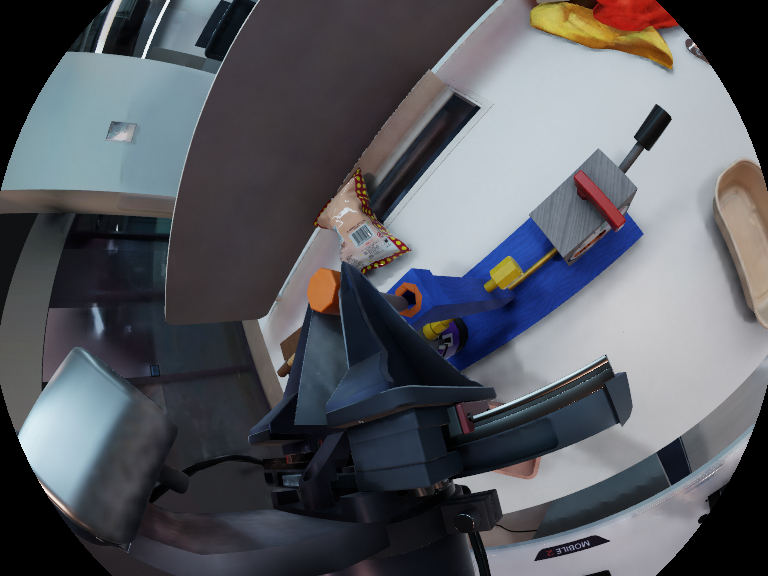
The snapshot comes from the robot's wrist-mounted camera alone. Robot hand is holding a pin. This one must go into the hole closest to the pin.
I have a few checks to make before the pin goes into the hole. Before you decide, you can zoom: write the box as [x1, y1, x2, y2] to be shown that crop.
[350, 250, 450, 350]
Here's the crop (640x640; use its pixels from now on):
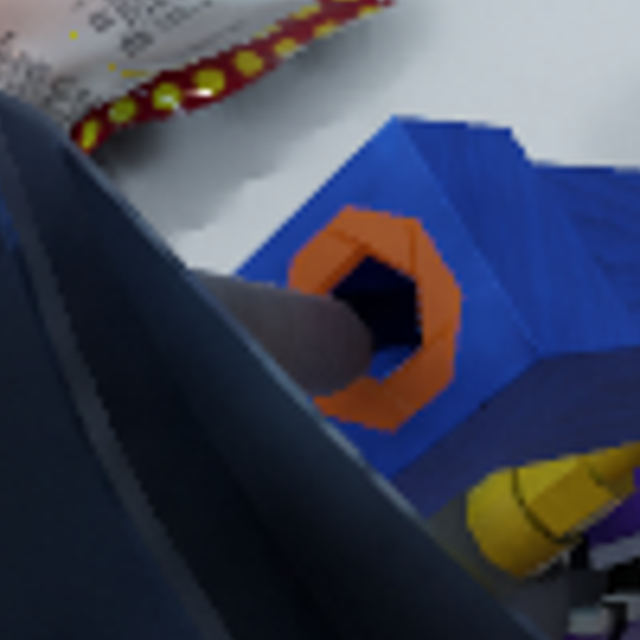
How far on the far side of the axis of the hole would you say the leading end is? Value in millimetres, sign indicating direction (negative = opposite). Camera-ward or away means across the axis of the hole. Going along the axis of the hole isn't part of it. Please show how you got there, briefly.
Leading end at (348, 351), hole at (369, 318)
Gap along the axis ≈ 3.8 mm
Pushed straight in, it lands at (371, 350)
Its miss has a component of 0.2 px toward the camera
Scale that way ≈ 7.77 px/mm
Offset = 0.2 / 7.77 = 0.0 mm
Final answer: 0.0
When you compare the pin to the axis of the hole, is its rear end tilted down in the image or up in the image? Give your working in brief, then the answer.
Leading end at (348, 351)
10 mm back along its center line: (292, 342)
If it were straight, that would be at (285, 357)
The difference has a component of 14.7 px up in the image
At about 10.36 px/mm, that's 14.7 / 10.36 = 1.4 mm
Its rear end leans asin(1.4 / 10) = 8° that way, so its leading end points down in the image
Final answer: Up
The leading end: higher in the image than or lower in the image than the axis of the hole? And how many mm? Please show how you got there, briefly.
Leading end at (348, 351), hole at (369, 318)
Gap along the axis ≈ 3.8 mm
Pushed straight in, it lands at (371, 350)
Its miss has a component of 31.3 px down in the image
Scale that way ≈ 9.73 px/mm
Offset = 31.3 / 9.73 = 3.2 mm
Final answer: Lower, 3.2 mm
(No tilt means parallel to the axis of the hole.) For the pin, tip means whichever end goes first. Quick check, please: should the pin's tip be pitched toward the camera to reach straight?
Yes
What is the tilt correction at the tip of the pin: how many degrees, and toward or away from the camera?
5° toward the camera
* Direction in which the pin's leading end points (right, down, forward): [0.61, 0.15, 0.78]
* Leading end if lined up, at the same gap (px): (346, 320)
